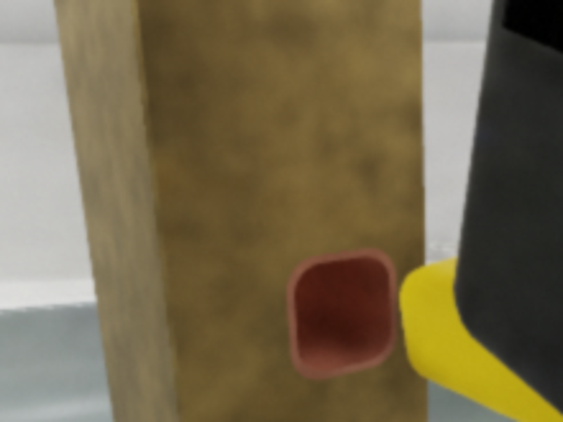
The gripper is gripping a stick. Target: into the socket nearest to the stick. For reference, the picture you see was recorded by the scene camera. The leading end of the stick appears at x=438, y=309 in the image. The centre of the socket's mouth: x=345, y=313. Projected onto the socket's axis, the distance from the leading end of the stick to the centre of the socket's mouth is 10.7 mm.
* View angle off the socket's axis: 32°
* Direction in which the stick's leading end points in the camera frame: [-0.56, -0.21, 0.80]
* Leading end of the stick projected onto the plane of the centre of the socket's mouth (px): x=381, y=289
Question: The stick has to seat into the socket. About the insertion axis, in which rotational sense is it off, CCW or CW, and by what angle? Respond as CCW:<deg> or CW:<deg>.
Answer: CCW:7
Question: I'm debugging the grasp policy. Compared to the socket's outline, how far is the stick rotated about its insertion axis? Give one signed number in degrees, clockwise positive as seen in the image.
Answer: -7°
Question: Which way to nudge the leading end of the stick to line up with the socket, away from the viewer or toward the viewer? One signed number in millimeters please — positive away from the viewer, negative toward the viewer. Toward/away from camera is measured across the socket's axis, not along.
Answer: -3.2
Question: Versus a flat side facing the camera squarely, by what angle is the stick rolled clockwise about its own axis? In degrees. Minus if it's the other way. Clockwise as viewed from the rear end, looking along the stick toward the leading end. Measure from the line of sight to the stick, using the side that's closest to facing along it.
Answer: -32
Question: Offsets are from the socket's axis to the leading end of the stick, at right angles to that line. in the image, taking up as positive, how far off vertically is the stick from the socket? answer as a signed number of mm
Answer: +4.0 mm
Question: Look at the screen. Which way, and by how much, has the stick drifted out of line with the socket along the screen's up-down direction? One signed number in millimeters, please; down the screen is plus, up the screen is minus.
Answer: -4.0 mm
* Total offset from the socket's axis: 5.1 mm
